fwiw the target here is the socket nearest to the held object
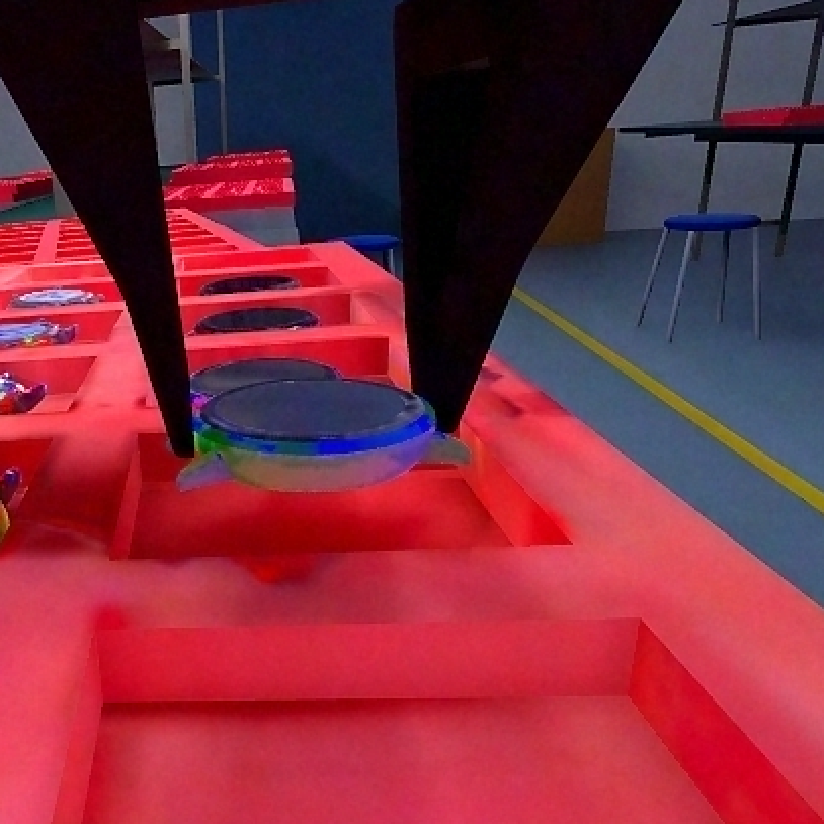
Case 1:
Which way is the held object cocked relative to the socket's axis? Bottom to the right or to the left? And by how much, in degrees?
0°
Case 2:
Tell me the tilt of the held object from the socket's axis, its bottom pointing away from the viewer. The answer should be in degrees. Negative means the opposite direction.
-1
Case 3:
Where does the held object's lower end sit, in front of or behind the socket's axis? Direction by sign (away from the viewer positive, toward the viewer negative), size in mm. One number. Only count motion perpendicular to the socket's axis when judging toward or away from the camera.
3.3
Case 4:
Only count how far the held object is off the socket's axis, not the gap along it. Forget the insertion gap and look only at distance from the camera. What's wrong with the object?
Too far from the camera.
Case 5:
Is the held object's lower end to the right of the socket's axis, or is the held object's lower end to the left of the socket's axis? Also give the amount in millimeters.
0.2 mm left
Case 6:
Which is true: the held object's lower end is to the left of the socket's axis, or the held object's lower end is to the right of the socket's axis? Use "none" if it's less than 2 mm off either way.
none
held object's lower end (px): (309, 462)
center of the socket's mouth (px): (310, 478)
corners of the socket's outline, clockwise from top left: (136, 434), (459, 417), (576, 545), (106, 561)
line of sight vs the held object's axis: 70°
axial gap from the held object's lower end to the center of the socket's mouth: 1.9 mm
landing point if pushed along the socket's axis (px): (309, 471)
